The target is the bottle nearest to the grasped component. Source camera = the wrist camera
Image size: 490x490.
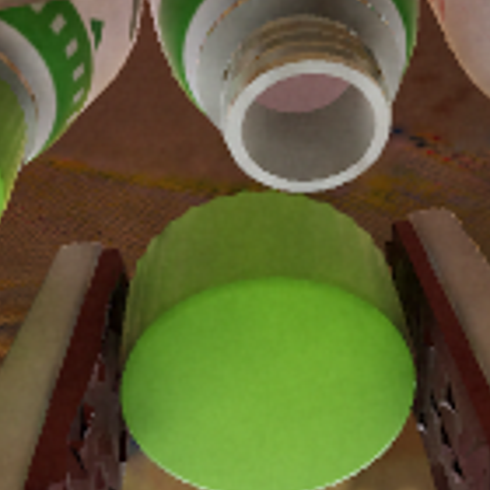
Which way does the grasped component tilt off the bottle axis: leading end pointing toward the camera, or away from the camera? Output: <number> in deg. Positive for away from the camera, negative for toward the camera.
16

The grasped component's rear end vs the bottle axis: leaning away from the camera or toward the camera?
toward
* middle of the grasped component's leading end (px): (261, 311)
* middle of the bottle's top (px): (309, 130)
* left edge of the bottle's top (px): (227, 140)
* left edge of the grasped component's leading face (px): (130, 328)
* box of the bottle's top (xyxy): [226, 61, 388, 191]
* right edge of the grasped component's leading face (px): (393, 293)
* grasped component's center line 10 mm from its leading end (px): (266, 365)
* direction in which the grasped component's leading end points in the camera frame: [-0.06, -0.53, 0.84]
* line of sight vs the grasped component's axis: 35°
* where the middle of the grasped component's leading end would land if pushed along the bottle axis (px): (249, 137)
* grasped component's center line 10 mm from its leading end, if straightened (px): (266, 382)
